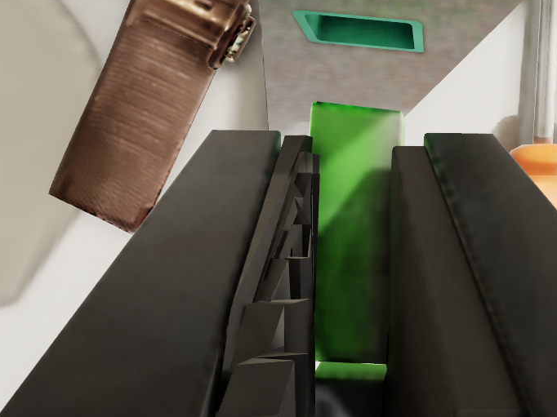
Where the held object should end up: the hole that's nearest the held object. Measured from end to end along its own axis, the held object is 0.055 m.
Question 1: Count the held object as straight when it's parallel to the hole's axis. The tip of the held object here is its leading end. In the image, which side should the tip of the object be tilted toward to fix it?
Right

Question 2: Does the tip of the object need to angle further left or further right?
Further right

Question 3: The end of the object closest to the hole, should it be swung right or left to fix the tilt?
It should be swung right.

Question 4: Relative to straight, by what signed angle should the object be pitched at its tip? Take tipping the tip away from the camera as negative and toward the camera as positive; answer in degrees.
+5°
